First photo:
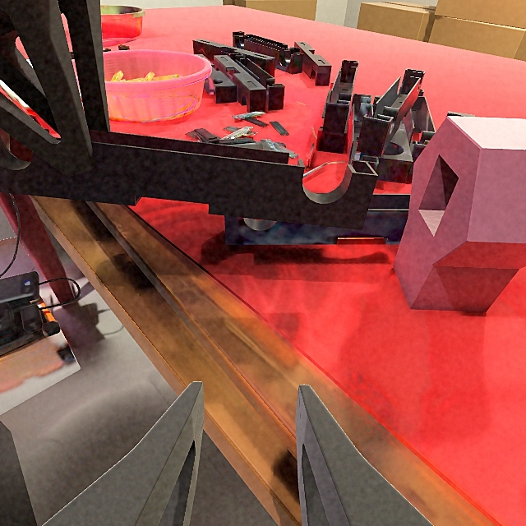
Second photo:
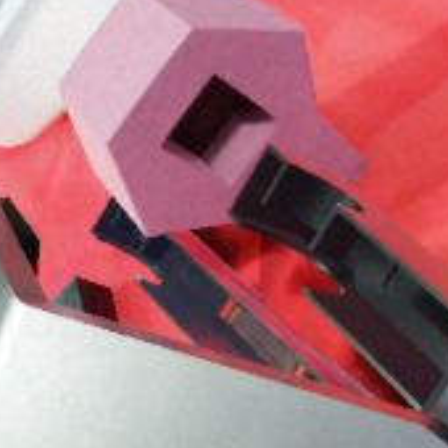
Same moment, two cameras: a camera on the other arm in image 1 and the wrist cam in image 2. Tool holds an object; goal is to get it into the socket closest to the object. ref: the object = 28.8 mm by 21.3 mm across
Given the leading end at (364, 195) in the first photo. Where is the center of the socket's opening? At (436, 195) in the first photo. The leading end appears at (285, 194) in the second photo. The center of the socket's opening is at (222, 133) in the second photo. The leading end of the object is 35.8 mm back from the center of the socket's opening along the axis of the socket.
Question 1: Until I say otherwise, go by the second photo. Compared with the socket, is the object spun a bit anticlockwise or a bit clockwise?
anticlockwise
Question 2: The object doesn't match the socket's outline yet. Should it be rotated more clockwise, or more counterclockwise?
It should be rotated more clockwise.
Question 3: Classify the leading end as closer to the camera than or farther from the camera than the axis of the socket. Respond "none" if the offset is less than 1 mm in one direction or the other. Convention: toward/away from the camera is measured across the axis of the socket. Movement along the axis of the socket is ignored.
Farther
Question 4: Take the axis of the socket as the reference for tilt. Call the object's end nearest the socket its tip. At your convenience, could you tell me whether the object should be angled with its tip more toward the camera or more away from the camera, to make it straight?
Toward
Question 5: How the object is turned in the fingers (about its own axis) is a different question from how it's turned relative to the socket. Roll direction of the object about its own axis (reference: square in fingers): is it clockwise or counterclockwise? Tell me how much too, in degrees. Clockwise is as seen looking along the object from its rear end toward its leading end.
1° counterclockwise
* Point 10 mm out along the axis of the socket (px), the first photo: (416, 194)
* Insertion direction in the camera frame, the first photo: [1.00, 0.04, 0.01]
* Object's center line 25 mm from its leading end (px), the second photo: (331, 236)
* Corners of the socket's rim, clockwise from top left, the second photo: (214, 73), (280, 121), (230, 187), (159, 147)
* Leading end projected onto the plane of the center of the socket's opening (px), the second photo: (224, 139)
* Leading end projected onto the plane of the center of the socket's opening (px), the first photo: (434, 198)
